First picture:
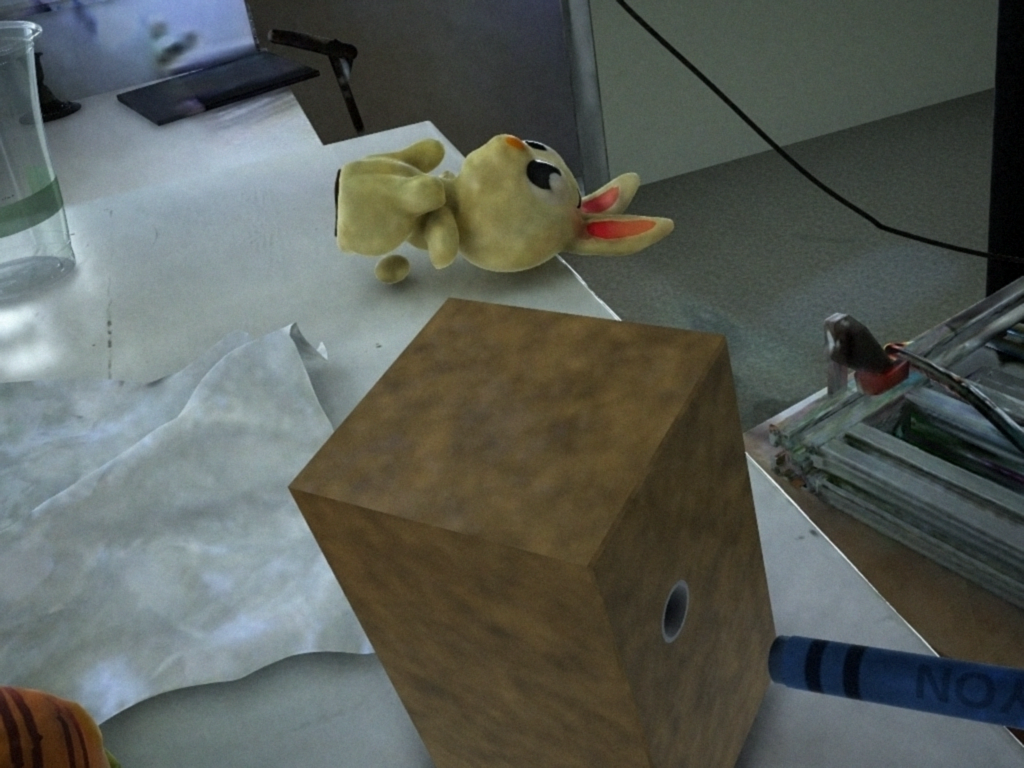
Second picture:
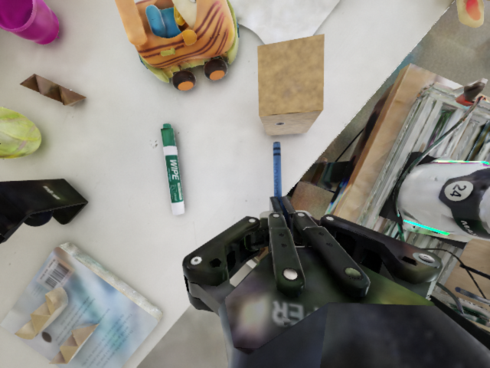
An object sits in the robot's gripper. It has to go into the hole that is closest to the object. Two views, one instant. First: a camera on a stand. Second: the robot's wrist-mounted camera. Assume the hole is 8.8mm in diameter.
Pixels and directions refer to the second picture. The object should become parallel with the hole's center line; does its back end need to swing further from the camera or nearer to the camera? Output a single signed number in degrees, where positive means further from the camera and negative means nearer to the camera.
10.2
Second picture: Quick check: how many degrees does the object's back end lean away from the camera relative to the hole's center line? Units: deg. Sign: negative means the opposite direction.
-10.2
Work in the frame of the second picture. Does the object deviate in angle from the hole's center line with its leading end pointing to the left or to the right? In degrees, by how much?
0.8° left
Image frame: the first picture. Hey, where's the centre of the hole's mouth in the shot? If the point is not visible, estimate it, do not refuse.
(675, 611)
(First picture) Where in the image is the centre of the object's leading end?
(776, 659)
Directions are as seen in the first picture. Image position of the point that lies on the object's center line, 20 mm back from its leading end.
(906, 680)
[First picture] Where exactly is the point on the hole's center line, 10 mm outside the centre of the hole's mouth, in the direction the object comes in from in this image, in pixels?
(733, 627)
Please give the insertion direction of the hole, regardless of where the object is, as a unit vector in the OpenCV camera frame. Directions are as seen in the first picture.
[-0.84, -0.15, 0.52]
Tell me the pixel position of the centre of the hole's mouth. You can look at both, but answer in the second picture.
(279, 123)
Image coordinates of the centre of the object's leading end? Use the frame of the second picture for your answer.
(276, 142)
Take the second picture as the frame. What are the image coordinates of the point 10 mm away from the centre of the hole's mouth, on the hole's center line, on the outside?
(280, 133)
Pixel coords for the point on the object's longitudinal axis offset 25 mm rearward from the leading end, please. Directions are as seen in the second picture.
(277, 166)
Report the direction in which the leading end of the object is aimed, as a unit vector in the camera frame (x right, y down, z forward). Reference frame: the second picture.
[-0.01, -1.00, 0.09]
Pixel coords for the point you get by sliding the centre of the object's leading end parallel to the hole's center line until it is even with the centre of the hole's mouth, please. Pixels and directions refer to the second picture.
(276, 124)
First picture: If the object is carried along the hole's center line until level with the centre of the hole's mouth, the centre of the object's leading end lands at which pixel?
(667, 627)
